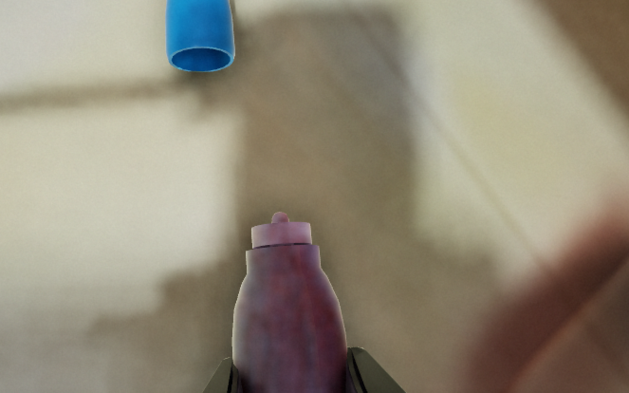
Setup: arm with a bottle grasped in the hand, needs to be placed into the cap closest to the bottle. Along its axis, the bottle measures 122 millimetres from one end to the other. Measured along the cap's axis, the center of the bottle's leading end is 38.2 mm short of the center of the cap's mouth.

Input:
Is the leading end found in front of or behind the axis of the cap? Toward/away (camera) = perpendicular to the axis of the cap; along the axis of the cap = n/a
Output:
in front
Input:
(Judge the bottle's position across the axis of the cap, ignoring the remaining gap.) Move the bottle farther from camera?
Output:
Yes
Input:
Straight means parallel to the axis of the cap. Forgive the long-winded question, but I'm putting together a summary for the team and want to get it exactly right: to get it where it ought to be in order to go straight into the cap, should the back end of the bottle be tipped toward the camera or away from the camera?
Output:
Away
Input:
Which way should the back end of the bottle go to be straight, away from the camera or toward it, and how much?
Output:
Away from the camera, 5.6 degrees.
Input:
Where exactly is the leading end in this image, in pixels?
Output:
[279, 211]
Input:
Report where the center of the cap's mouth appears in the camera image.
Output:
[201, 60]
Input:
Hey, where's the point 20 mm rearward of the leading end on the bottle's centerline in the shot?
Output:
[286, 307]
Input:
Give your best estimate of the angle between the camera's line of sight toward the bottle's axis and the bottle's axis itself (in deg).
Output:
80.9
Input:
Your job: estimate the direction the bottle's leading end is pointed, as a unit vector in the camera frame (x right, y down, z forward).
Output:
[-0.07, -0.96, 0.26]
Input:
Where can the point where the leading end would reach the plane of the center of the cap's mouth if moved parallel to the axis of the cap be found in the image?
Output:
[266, 46]
